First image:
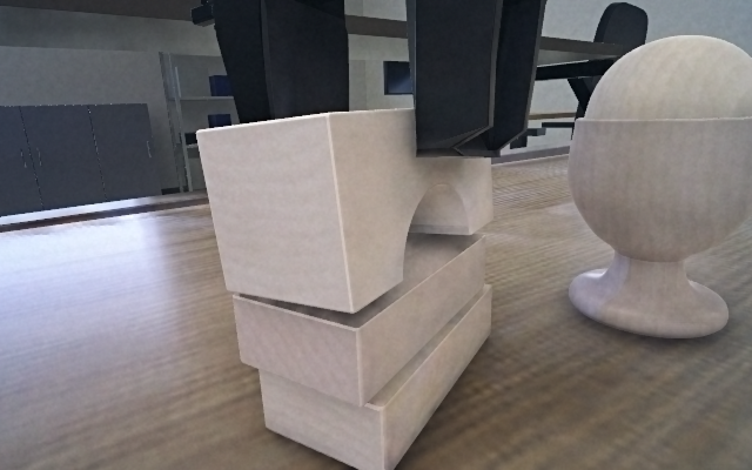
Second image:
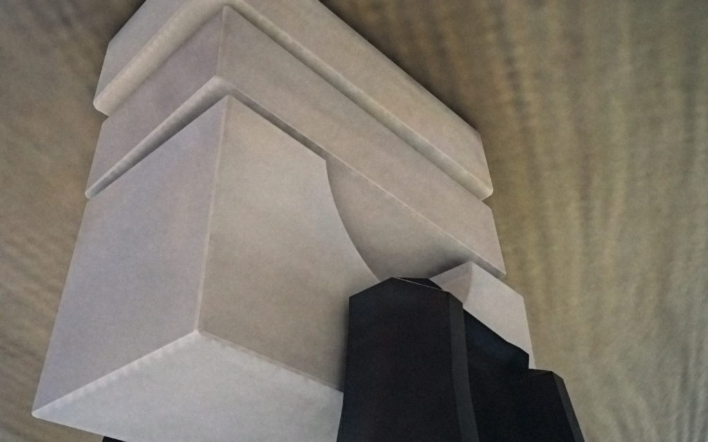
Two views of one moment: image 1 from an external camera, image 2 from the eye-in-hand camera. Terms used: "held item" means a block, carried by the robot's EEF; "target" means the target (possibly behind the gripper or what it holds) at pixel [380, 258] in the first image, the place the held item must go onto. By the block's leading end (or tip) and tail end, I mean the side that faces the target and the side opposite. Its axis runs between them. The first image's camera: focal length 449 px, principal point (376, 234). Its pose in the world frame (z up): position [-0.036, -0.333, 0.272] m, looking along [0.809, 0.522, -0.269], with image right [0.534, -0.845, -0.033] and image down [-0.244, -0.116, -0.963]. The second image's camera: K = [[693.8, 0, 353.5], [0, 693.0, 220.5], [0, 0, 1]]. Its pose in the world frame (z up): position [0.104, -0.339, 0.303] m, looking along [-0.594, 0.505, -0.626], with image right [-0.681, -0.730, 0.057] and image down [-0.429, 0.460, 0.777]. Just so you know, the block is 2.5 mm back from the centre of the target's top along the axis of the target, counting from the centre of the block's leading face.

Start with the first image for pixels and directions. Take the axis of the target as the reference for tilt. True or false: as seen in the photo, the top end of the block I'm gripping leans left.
True
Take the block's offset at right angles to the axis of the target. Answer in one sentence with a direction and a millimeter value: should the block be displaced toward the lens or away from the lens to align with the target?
It should be displaced 1.5 mm away from the lens.
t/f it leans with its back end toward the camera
false
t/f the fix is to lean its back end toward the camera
true
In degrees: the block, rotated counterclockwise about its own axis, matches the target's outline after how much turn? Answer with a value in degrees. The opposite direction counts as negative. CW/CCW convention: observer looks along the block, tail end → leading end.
1
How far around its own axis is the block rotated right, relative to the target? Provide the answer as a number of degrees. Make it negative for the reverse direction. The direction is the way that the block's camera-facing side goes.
-1
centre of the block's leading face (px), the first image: (382, 250)
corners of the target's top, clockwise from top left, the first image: (228, 293), (391, 222), (488, 234), (358, 329)
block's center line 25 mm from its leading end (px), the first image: (370, 134)
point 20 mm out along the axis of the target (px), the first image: (377, 169)
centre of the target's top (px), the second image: (316, 241)
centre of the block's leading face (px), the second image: (328, 253)
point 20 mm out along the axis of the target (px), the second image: (320, 362)
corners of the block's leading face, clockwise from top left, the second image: (85, 200), (228, 90), (524, 295), (386, 348)
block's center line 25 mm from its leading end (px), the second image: (325, 419)
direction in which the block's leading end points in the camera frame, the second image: [-0.01, -0.81, 0.58]
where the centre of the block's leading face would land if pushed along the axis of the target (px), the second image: (327, 239)
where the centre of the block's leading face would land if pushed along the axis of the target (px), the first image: (382, 261)
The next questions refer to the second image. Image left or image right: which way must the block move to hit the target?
Image left
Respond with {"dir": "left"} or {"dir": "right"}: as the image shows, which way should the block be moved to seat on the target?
{"dir": "left"}
